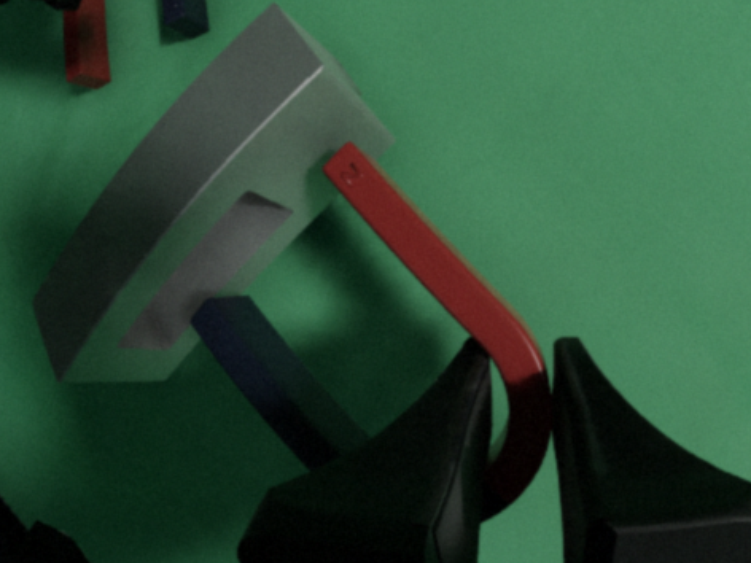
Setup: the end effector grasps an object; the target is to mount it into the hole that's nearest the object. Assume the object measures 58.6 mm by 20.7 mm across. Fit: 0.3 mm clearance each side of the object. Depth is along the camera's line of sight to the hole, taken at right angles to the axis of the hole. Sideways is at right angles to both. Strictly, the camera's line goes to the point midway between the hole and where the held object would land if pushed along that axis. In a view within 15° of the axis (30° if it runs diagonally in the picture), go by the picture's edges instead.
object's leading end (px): (278, 236)
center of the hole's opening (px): (199, 280)
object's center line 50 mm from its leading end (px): (418, 396)
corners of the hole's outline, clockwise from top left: (246, 189), (294, 211), (168, 349), (115, 347)
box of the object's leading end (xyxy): [185, 139, 375, 319]
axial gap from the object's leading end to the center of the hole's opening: 7.8 mm
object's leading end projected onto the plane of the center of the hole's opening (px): (264, 213)
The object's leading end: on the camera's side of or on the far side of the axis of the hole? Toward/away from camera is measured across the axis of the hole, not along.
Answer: camera's side
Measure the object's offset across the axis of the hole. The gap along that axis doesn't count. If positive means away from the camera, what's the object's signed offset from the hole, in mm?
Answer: -10.7 mm
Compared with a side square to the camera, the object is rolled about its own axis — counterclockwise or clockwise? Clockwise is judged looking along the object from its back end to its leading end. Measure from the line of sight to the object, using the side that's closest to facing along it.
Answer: counterclockwise
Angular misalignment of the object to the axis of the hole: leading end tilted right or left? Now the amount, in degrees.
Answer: left, 6.2°
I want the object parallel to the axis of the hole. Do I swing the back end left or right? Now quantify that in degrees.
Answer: left, 6.2°
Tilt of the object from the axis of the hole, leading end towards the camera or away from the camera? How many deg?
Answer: towards, 7.7°
